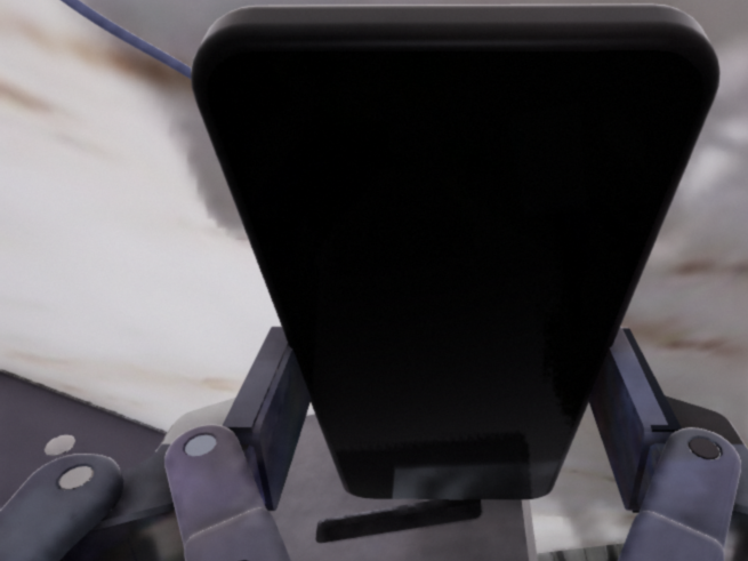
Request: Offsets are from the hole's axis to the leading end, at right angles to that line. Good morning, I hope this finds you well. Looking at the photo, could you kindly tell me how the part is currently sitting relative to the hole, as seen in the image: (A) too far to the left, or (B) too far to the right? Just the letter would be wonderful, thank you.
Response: B
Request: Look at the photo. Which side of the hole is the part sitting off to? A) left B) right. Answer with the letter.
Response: B
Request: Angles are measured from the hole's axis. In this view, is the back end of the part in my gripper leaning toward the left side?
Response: No
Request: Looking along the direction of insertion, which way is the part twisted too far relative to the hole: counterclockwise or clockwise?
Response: clockwise
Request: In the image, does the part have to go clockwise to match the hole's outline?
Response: No.
